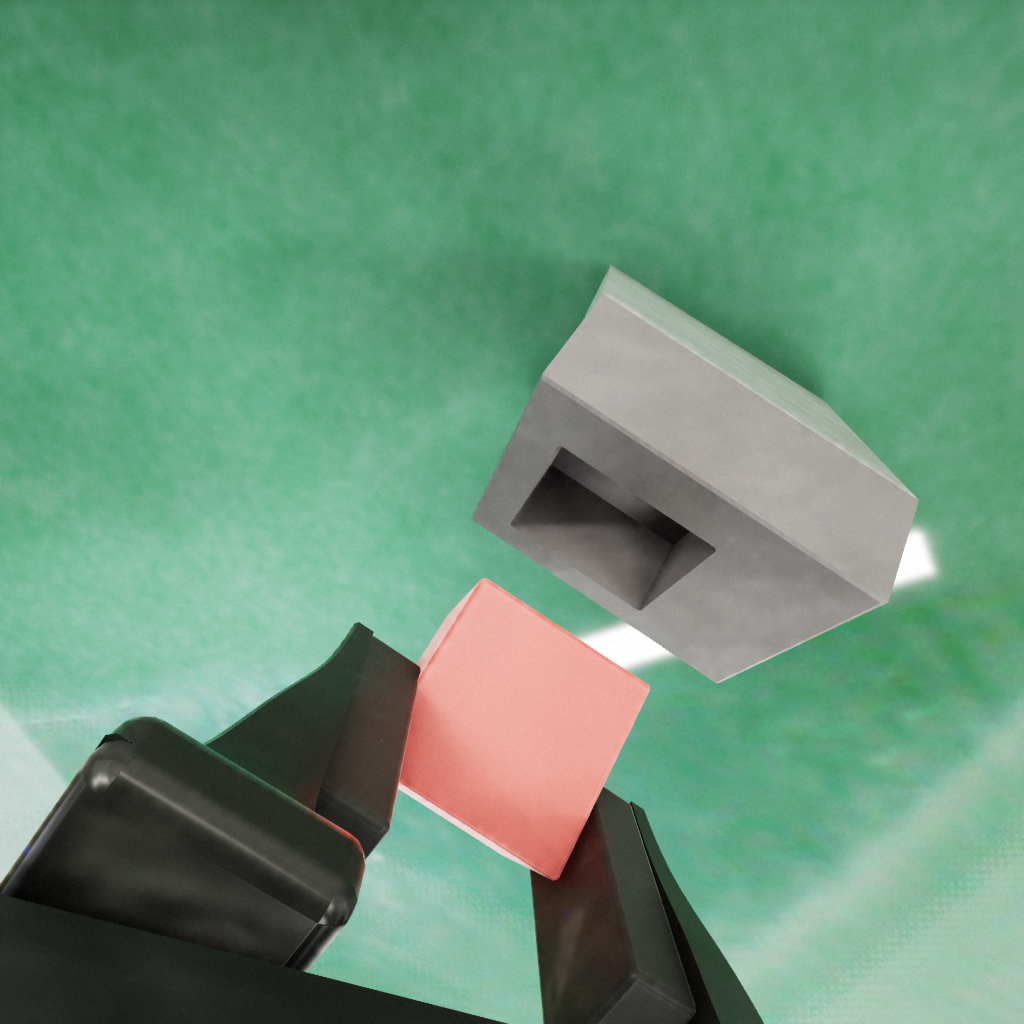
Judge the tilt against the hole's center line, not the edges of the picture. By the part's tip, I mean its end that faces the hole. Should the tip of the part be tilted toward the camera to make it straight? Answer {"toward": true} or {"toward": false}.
{"toward": false}
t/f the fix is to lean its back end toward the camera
true
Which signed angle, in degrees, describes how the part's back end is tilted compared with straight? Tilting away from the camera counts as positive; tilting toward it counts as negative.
+8°
